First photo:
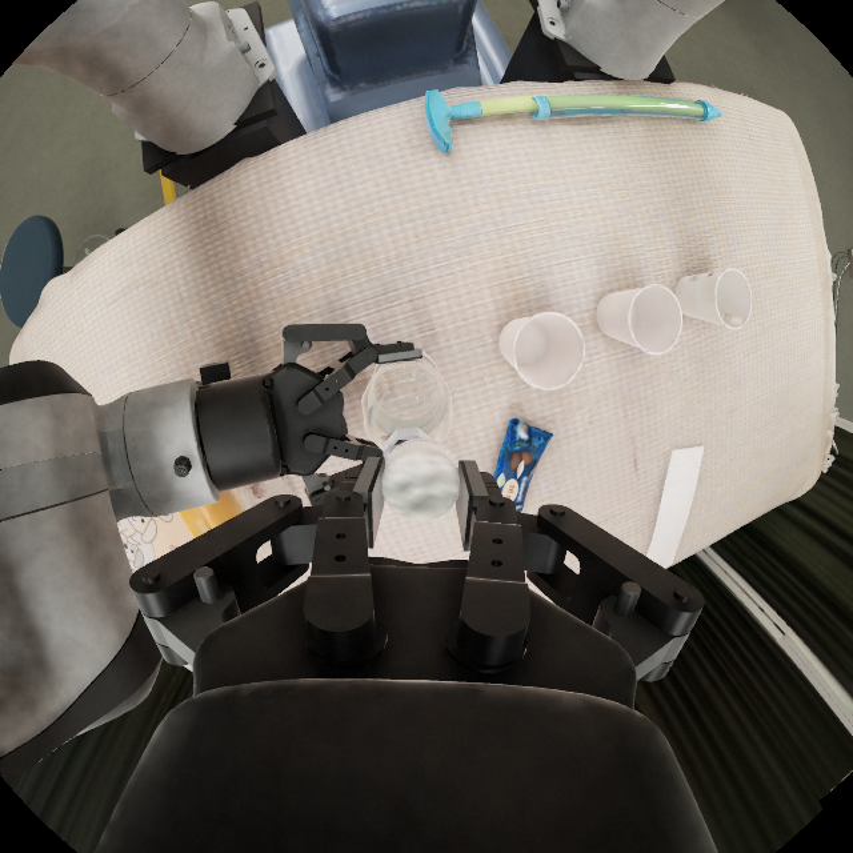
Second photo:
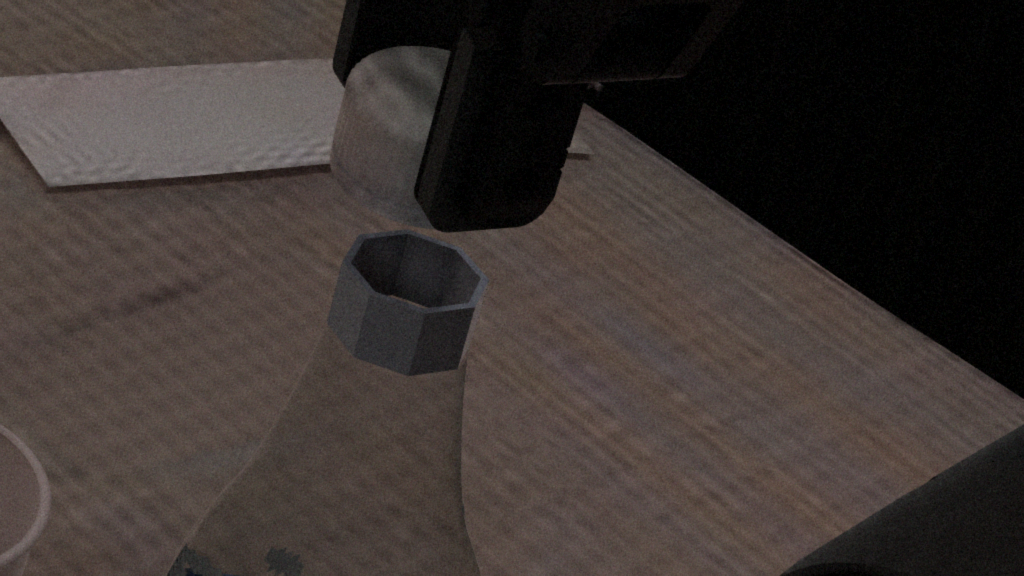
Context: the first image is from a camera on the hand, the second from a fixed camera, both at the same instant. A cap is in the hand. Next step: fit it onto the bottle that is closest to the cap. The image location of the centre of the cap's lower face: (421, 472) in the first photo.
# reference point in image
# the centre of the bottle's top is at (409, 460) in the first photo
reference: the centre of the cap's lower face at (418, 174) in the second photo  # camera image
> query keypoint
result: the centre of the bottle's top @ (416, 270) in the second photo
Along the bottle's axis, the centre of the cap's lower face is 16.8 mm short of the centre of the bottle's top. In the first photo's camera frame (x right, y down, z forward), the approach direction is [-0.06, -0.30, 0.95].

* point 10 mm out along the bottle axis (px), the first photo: (409, 468)
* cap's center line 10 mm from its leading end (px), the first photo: (420, 481)
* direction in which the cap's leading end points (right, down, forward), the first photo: [0.00, -0.27, 0.96]
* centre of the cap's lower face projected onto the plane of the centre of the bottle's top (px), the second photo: (397, 255)
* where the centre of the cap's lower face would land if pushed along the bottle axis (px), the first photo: (419, 457)
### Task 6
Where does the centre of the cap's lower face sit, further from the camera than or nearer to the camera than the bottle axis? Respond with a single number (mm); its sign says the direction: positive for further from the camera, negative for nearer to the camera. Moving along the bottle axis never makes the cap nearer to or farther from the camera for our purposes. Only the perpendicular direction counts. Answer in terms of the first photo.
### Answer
-1.1
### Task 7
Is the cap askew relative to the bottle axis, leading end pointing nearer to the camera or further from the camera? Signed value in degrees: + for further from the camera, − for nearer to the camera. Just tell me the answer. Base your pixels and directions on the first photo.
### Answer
2
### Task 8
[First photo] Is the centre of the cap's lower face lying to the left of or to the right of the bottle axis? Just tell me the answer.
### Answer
right
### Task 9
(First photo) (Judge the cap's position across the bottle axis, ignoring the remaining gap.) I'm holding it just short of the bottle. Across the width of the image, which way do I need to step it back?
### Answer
To the left.
